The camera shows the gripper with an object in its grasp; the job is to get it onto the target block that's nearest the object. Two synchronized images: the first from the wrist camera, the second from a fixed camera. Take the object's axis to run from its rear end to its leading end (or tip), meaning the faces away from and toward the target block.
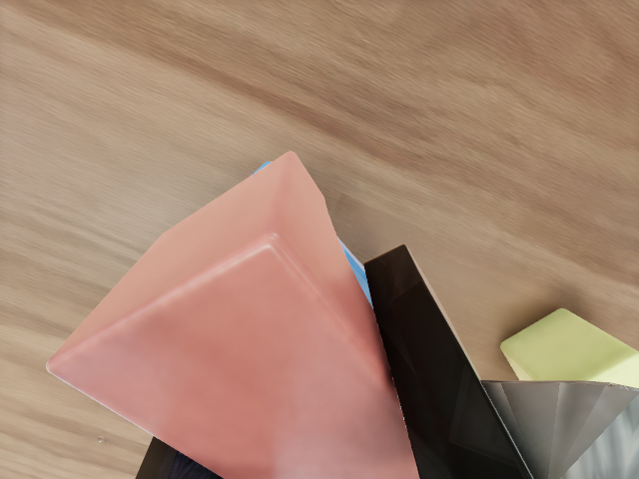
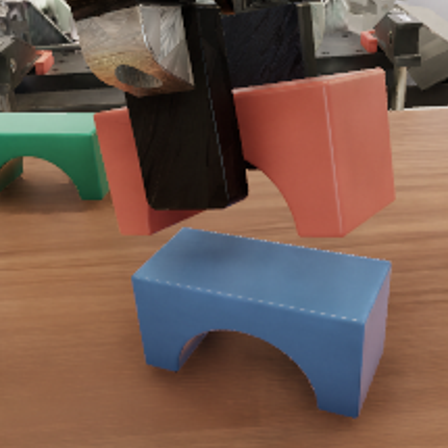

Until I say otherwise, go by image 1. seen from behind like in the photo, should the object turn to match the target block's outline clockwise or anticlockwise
anticlockwise

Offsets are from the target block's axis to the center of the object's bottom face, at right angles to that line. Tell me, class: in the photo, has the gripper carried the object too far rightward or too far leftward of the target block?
It has carried it too far rightward.

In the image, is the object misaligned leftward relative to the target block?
No

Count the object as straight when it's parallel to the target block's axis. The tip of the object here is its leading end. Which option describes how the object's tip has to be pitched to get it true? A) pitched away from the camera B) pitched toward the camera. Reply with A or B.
A

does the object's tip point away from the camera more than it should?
no

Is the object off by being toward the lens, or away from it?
Toward the lens, 1.9 mm.
